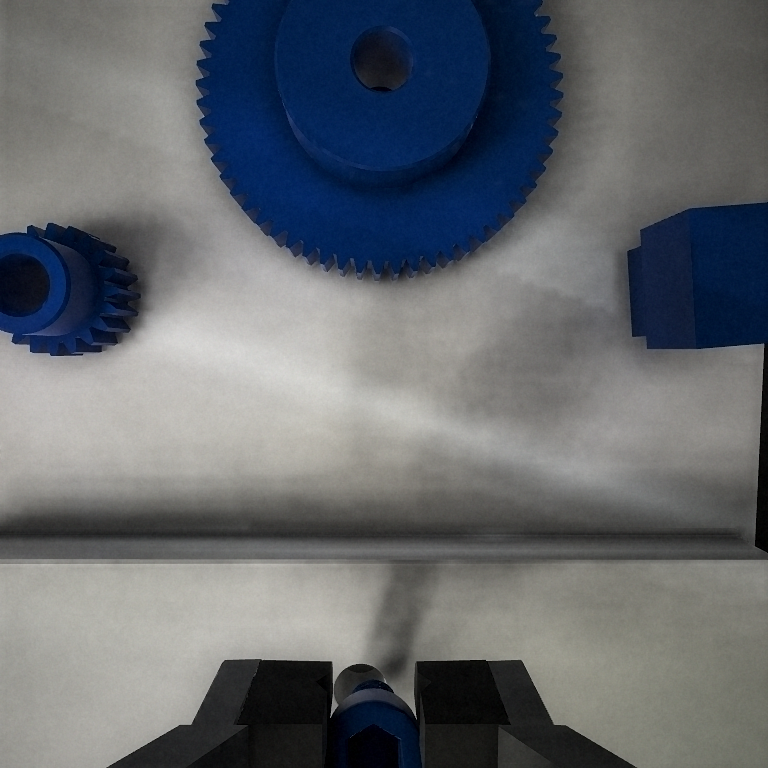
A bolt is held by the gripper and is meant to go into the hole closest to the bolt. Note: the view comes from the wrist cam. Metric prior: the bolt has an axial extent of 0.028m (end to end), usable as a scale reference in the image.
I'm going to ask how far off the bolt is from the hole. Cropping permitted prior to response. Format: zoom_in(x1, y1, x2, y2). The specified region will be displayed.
zoom_in(270, 608, 430, 768)
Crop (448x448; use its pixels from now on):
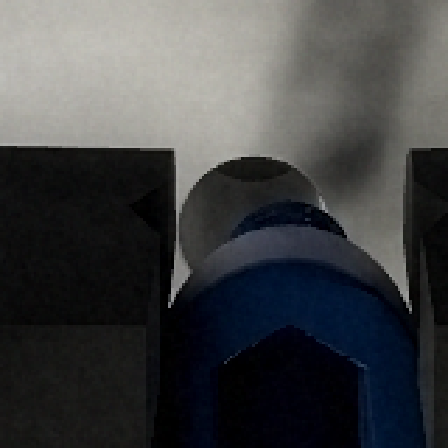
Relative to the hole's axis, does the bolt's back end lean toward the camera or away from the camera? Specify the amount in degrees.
Toward, 19°
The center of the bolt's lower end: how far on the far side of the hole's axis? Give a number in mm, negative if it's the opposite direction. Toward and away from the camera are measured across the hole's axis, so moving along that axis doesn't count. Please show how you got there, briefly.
Leading end at (288, 273), hole at (253, 229)
Gap along the axis ≈ 4.6 mm
Pushed straight in, it lands at (286, 230)
Its miss has a component of 1.8 px away from the camera
Scale that way ≈ 15.73 px/mm
Offset = 1.8 / 15.73 = 0.1 mm
=> +0.1
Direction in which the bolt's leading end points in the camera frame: [-0.02, 0.28, 0.96]
